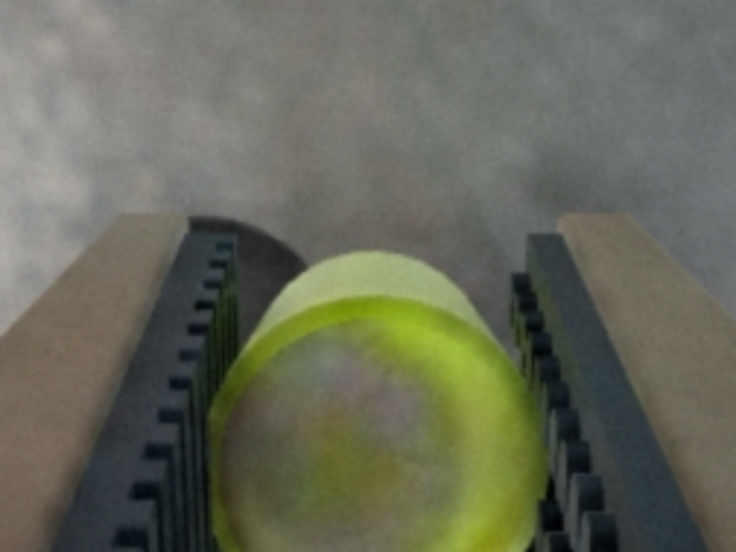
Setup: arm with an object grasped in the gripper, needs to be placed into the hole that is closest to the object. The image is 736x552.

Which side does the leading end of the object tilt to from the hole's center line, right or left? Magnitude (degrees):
0°
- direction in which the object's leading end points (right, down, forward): [0.01, -0.25, 0.97]

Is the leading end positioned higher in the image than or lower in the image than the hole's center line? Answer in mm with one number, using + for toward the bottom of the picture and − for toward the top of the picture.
-0.3
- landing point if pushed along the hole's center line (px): (369, 351)
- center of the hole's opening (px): (203, 355)

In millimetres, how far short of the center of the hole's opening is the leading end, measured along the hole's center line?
Can't tell exactly when looking along the axis: probably 6 to 20 mm. A look from the side would settle it.
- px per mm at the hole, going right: 13.0

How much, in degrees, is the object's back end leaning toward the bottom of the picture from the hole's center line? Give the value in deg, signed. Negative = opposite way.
+1
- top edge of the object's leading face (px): (371, 250)
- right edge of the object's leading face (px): (491, 371)
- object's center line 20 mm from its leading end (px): (372, 418)
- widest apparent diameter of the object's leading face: 239 px
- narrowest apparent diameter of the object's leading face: 236 px
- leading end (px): (371, 371)
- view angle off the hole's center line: 8°
